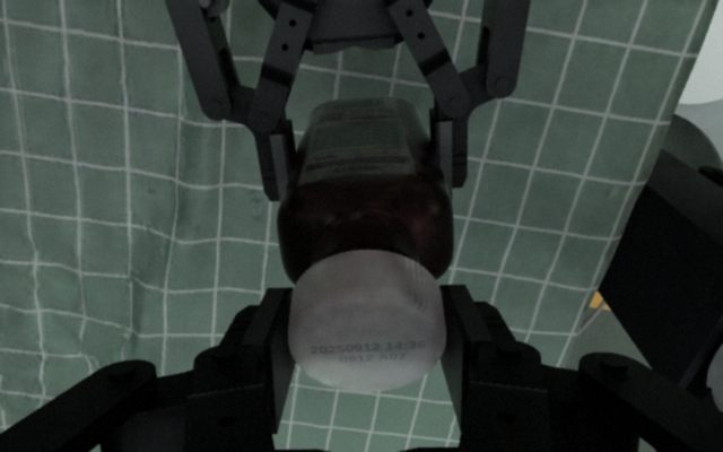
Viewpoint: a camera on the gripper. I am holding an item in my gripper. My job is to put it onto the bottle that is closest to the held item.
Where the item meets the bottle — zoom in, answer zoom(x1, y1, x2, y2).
zoom(240, 150, 520, 430)
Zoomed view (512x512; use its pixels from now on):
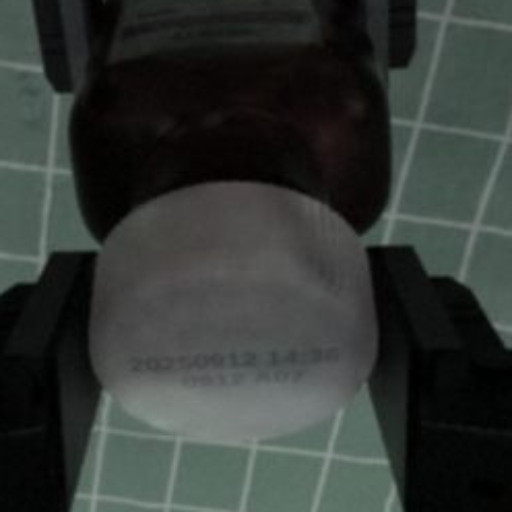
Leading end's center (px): [232, 279]
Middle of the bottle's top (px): [232, 261]
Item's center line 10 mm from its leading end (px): [233, 332]
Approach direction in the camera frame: [0.00, -0.44, 0.90]
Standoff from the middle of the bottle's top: 9.3 mm
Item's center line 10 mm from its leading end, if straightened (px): [232, 319]
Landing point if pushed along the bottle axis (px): [231, 246]
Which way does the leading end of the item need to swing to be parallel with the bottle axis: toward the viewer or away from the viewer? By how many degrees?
14 degrees away
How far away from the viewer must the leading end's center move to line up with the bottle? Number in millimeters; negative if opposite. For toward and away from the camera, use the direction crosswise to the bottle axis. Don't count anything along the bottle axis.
2.9
